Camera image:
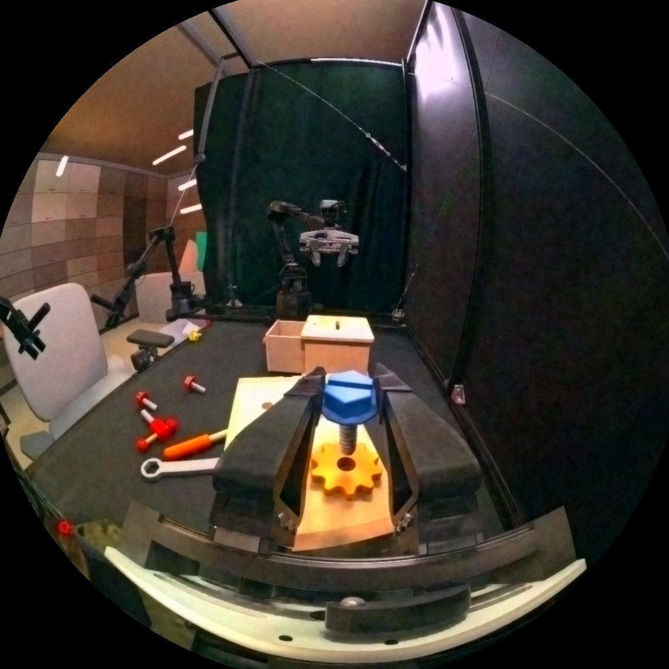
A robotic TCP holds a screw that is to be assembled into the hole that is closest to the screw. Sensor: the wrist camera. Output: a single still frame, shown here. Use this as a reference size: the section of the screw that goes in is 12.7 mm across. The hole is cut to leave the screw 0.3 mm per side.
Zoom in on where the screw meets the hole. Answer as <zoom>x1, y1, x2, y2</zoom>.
<zoom>300, 370, 410, 480</zoom>
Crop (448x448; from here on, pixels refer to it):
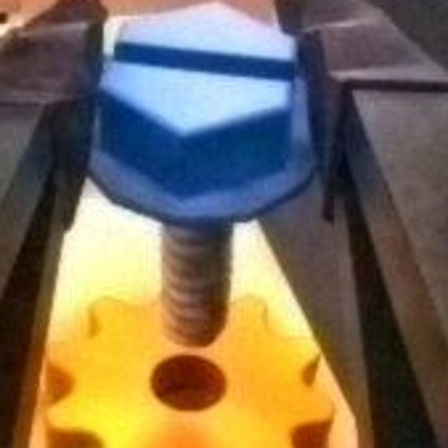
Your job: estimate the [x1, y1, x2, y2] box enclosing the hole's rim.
[150, 354, 226, 411]
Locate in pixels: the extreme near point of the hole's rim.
[184, 411]
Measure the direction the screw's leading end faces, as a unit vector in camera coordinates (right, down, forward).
[0.02, 0.88, 0.47]
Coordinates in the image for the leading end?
[194, 322]
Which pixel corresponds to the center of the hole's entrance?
[188, 382]
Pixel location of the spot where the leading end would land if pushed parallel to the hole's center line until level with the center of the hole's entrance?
[186, 382]
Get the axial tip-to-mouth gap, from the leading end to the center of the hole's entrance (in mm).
17 mm
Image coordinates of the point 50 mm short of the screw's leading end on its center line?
[199, 111]
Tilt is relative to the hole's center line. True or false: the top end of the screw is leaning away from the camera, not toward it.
False
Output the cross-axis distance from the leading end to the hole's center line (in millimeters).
0 mm
